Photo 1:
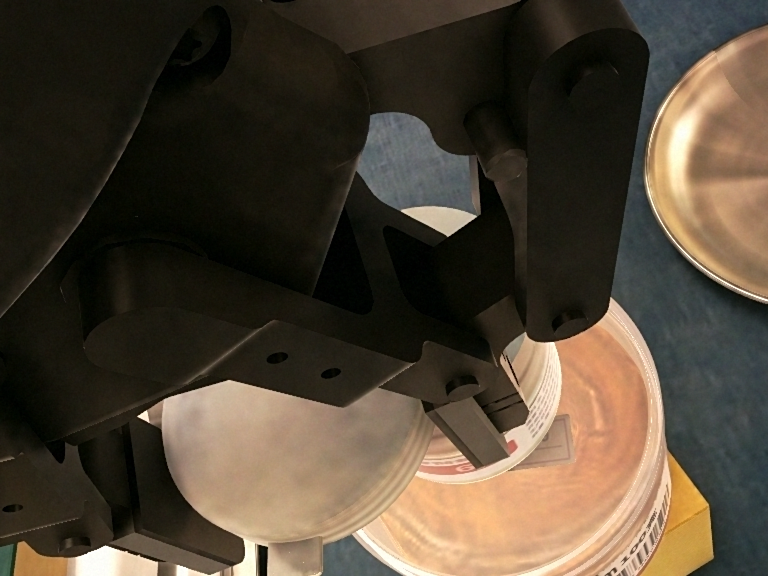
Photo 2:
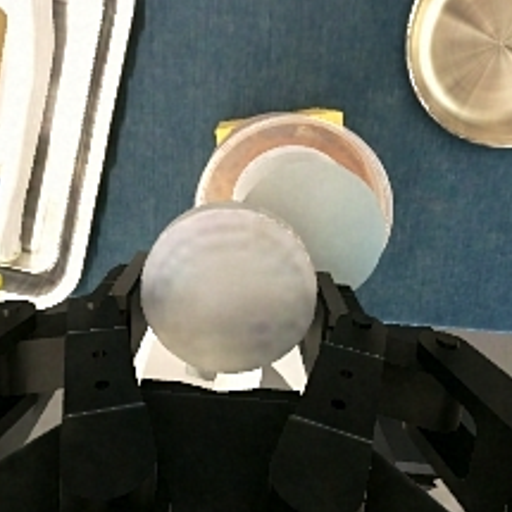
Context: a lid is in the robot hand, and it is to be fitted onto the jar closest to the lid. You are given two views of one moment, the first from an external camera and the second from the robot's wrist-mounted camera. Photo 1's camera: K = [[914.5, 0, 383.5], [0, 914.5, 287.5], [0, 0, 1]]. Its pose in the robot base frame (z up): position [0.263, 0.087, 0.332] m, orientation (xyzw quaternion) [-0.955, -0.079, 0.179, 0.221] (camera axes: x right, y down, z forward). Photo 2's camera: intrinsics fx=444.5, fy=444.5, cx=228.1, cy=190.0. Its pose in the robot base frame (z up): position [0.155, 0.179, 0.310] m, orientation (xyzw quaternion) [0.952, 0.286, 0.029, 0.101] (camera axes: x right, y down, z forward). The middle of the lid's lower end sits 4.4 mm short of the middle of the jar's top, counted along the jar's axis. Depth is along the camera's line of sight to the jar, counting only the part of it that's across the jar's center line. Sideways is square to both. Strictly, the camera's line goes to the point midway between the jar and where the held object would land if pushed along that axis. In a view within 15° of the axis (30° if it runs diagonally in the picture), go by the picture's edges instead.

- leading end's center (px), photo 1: [307, 411]
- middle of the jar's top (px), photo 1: [410, 309]
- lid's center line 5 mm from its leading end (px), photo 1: [296, 402]
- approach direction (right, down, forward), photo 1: [0.31, 0.45, 0.84]
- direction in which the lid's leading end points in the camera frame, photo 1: [0.33, 0.45, 0.83]
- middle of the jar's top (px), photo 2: [309, 236]
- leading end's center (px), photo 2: [229, 281]
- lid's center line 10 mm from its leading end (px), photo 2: [228, 294]
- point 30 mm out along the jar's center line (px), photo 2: [330, 273]
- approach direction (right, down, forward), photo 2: [0.00, -0.21, 0.98]
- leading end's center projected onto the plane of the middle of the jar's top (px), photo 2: [229, 275]
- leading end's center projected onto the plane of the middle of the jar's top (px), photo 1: [316, 418]
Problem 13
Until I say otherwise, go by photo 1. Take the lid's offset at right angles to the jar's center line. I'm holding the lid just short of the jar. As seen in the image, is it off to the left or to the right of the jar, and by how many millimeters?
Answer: To the left, 28 mm
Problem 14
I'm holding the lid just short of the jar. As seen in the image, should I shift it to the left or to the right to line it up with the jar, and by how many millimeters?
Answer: To the right, 28 mm
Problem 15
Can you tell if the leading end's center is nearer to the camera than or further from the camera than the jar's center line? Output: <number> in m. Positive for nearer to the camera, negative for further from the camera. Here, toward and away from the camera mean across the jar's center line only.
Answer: 0.005
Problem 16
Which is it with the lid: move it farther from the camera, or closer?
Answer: Move it farther from the camera, 5 mm.
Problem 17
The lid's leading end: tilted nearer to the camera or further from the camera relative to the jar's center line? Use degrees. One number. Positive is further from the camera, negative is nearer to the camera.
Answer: -1
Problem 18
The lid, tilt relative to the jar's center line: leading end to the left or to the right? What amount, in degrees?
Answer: 1° right
